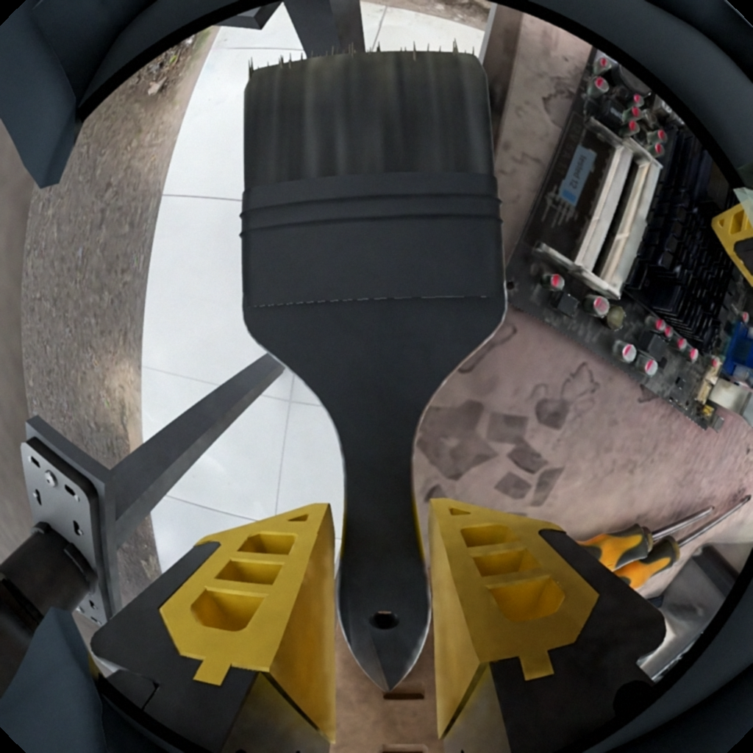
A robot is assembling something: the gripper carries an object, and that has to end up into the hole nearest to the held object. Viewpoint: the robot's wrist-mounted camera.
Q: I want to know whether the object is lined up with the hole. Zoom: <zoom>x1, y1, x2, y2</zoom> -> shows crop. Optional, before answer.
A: <zoom>310, 600, 430, 720</zoom>
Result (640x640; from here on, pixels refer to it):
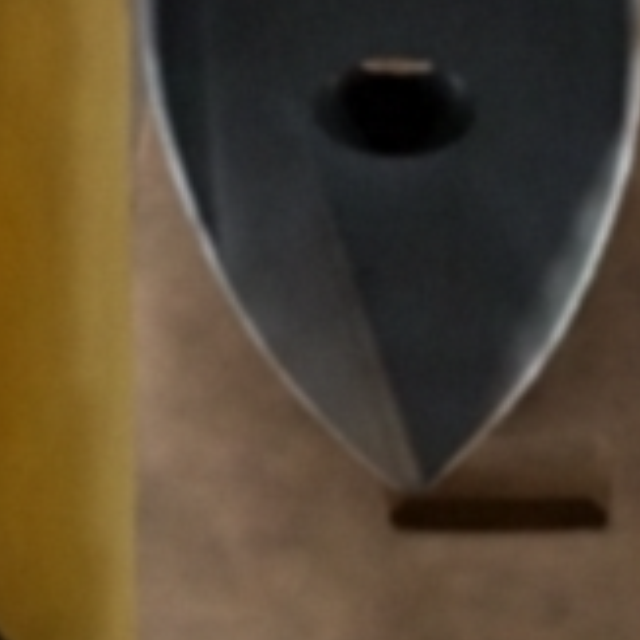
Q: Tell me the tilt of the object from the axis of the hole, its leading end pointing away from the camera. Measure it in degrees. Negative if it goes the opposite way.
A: -7
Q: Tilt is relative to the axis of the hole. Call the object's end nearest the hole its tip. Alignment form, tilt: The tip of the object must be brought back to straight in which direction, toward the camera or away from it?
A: The tip must be brought back 7° away from the camera.
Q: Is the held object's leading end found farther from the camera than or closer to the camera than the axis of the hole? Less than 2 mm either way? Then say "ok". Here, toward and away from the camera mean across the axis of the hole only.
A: ok
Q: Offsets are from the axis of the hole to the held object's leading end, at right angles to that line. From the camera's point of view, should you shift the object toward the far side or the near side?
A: The far side
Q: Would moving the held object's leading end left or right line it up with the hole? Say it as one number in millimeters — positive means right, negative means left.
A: 7
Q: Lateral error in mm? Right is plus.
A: -7 mm
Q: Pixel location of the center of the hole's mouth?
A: (500, 483)
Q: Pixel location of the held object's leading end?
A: (412, 470)
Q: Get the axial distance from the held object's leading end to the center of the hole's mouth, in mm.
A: 5 mm
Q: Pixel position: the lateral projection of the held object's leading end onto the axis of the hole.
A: (501, 460)
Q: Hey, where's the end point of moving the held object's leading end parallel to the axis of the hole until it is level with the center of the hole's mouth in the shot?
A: (413, 493)
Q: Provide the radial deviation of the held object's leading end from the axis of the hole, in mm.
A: 7 mm
